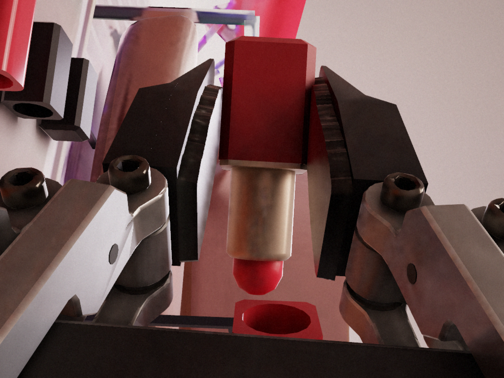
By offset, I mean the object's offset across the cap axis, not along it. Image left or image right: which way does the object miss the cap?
Image left

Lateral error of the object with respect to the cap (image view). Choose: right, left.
Left

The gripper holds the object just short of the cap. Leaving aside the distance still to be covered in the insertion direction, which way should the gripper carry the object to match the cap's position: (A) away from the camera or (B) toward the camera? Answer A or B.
A

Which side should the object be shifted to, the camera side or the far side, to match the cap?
The far side, 1 mm.

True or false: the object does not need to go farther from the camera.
False

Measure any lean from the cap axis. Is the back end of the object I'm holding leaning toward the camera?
No.

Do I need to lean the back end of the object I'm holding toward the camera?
Yes.

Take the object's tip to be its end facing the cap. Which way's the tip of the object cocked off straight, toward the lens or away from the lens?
Toward
